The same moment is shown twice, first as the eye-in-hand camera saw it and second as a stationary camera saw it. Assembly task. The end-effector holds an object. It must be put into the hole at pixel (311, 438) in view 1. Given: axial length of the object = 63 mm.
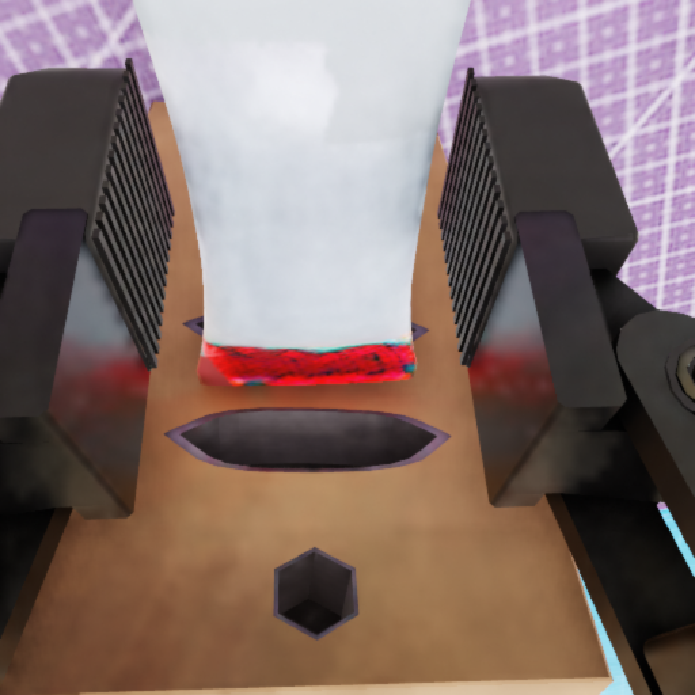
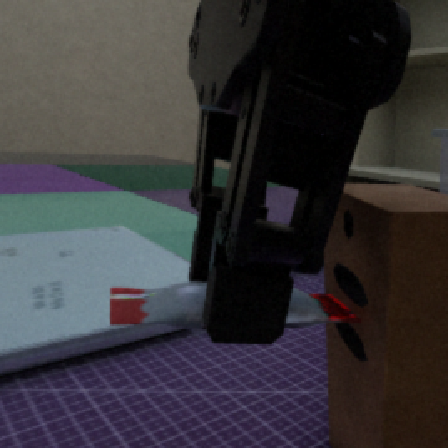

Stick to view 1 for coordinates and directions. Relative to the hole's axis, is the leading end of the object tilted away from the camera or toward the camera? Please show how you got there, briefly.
If it were straight, the object would be seen about 42° from end-on
It's seen about 33° from end-on
Its tail end leans 42 - 33 = 9° toward the camera, so its leading end points away from the camera
So: away
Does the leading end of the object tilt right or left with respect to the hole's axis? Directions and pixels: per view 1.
right
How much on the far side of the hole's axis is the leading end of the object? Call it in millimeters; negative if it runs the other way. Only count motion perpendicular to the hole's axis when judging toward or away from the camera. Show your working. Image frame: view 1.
View 1: leading end at [307, 381], hole at [311, 438]
View 2: leading end at [345, 307], hole at [348, 283]
Let g be the gap along the axis, d the offset away from view 1's camera, and s the offset to the right in view 1
s ≈ -1.2 mm
In view 1 it looks 7.3 mm out along the axis: 0.6 g + 0.8 d + 0.01 s = 7.3
In view 2 it looks 2.0 mm out along the axis: 0.95 g + 0.13 d + 0.28 s = 2.0
Solving: g = 1.3 mm, d = 8.1 mm
So: 8.1
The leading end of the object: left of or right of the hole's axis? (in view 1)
left
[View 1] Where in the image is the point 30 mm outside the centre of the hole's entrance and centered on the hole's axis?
[332, 237]
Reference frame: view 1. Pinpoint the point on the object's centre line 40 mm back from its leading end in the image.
[302, 113]
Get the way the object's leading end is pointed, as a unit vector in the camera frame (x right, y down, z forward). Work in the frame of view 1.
[-0.04, 0.58, 0.81]
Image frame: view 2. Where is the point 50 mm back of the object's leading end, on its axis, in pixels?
[169, 306]
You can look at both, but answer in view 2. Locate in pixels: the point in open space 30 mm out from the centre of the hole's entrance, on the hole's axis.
[250, 292]
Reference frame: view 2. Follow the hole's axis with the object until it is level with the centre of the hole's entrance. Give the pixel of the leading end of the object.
[349, 306]
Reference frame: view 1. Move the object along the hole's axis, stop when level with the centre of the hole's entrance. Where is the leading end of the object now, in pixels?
[307, 388]
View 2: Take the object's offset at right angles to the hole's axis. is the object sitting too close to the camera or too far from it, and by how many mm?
too far from the camera, 2.6 mm
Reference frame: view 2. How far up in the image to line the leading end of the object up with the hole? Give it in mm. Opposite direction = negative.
7.8
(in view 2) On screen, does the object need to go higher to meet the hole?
Yes
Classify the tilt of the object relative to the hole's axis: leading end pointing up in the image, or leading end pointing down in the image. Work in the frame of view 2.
down
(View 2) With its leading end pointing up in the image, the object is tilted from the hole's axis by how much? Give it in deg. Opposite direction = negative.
-7
